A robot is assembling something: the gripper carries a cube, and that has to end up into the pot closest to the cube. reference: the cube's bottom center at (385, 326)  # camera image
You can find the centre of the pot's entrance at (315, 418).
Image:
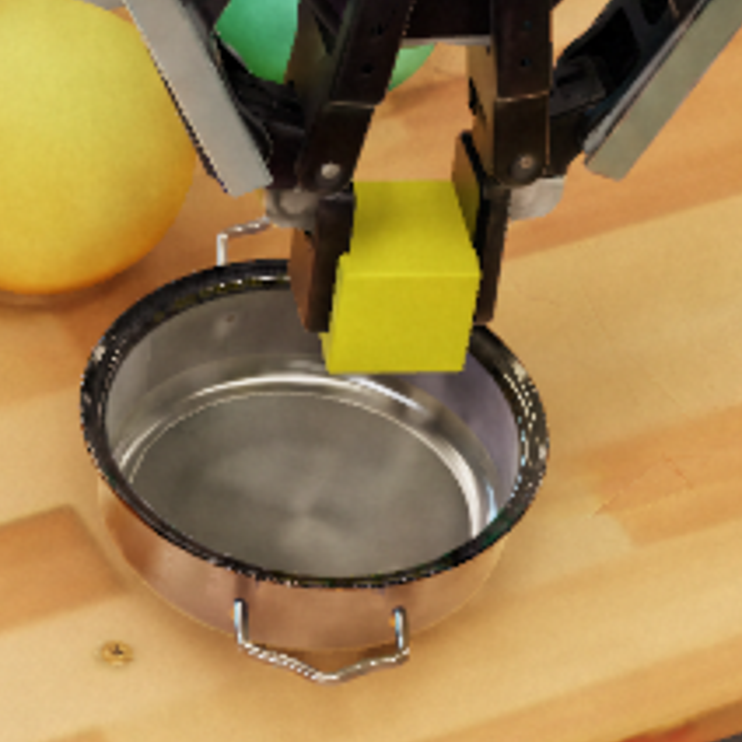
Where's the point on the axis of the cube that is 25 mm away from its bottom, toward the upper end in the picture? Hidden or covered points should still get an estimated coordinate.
(400, 240)

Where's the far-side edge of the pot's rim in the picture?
(340, 267)

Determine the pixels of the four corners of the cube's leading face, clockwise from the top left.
(308, 278), (442, 277), (463, 374), (326, 375)

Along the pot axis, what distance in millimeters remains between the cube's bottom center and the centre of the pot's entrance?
18.8 mm

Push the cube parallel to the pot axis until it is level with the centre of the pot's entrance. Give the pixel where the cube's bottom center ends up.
(374, 390)

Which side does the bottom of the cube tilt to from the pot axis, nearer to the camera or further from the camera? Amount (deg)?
further, 1°

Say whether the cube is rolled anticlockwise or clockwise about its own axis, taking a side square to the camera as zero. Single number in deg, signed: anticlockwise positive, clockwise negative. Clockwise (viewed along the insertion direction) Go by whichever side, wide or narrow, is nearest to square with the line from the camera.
+15

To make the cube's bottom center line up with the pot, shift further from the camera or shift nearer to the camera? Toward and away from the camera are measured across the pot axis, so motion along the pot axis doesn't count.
nearer

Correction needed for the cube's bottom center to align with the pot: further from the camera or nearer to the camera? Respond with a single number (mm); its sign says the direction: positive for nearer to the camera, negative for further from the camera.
+11.6

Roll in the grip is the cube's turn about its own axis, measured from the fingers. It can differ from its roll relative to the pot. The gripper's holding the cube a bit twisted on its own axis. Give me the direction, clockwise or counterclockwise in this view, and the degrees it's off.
Clockwise, 3°

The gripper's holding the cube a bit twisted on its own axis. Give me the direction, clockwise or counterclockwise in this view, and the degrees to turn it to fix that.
Counterclockwise, 3°
